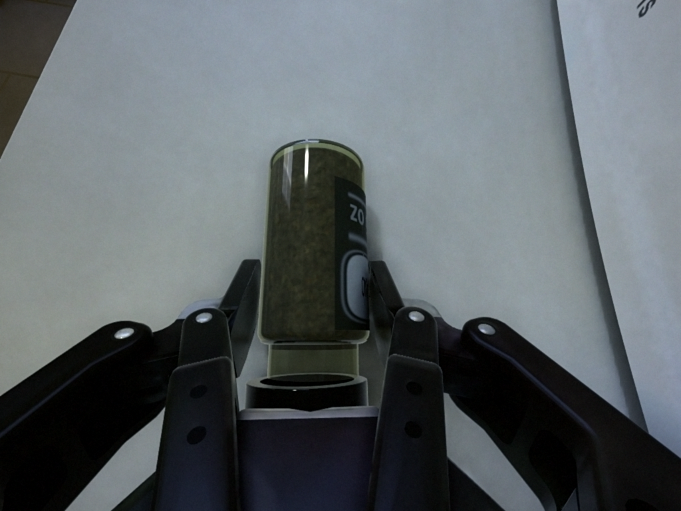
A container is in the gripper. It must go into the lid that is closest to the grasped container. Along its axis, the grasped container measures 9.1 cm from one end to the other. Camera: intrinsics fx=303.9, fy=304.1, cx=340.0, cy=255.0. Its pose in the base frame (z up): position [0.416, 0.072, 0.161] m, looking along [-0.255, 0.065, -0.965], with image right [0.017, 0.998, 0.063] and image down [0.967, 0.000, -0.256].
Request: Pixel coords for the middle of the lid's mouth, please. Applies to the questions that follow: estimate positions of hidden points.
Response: (307,379)

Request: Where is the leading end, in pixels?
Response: (313,375)

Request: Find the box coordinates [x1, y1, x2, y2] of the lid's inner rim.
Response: [259, 374, 353, 386]

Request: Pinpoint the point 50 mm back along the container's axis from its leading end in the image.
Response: (315,250)

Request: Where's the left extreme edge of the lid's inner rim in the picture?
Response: (259,380)

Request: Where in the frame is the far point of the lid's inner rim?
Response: (308,374)

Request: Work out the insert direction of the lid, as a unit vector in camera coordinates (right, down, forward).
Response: [0.02, 0.97, -0.26]

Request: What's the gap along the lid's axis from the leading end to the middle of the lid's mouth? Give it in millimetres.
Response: 1 mm

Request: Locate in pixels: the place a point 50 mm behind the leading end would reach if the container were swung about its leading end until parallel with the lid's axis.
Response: (314,250)

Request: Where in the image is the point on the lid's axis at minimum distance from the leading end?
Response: (307,376)

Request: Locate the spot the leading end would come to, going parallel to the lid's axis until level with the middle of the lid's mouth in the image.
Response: (313,378)

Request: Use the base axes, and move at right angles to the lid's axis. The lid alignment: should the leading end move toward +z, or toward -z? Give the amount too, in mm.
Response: Hard to tell from this view: probably between 7 mm -z and 5 mm +z. I'd look again from closer, or from another side.

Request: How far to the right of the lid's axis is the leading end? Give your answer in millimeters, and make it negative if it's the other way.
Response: 2

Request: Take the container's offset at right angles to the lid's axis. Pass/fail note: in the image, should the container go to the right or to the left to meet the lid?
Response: To the left

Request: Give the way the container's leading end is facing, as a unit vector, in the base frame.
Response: [1.00, -0.01, 0.01]

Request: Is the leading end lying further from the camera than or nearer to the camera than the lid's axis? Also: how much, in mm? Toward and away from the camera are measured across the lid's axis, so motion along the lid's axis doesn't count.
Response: Hard to tell from this view: somewhere between 3 mm nearer and 9 mm further. I'd look again from closer, or from another side.

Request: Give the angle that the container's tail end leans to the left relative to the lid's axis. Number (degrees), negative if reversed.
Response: -0.7

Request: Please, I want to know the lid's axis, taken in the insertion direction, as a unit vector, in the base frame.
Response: [1.00, 0.00, 0.01]
